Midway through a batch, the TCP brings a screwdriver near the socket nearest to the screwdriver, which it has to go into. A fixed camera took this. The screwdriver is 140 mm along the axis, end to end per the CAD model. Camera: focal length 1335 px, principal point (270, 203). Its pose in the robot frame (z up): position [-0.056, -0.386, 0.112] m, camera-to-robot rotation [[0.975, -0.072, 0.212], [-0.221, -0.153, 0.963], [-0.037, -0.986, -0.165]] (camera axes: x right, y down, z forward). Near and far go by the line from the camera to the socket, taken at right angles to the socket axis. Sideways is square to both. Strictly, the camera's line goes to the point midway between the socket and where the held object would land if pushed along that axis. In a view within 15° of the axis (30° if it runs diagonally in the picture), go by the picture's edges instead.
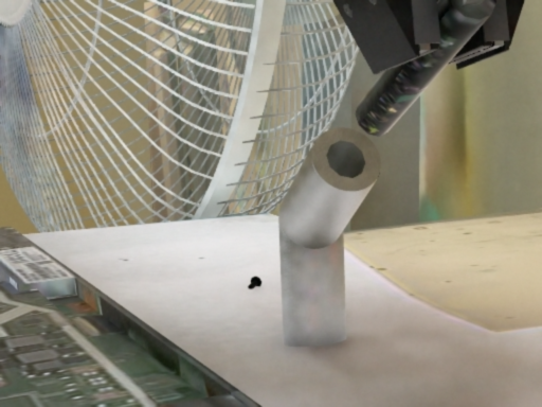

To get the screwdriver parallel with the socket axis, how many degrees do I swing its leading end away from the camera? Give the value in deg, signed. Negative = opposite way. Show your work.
Leading end at (372, 118)
50 mm back along its center line: (441, 36)
If it were straight, that would be at (436, 13)
The difference has a component of 16.0 px closer to the camera
At about 3.41 px/mm, that's 16.0 / 3.41 = 4.7 mm
Its tail end leans asin(4.7 / 50) = 5° that way, so its leading end points farther from the camera
Answer: -5

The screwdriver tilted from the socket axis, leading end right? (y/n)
No

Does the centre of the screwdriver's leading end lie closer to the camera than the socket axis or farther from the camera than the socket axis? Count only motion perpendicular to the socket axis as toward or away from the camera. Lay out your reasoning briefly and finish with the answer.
Leading end at (372, 118), socket at (346, 159)
Gap along the axis ≈ 22.9 mm
Pushed straight in, it lands at (348, 158)
Its miss has a component of 1.8 px farther from the camera
Scale that way ≈ 3.03 px/mm
Offset = 1.8 / 3.03 = 0.6 mm
Answer: Farther

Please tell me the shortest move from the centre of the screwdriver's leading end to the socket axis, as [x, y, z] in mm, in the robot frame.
[-0.7, -0.2, -0.2]

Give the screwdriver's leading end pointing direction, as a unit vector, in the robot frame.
[-0.07, 0.89, -0.46]

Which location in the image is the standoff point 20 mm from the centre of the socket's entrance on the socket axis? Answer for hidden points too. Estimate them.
(367, 124)

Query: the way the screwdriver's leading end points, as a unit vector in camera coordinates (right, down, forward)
[-0.24, 0.32, 0.92]
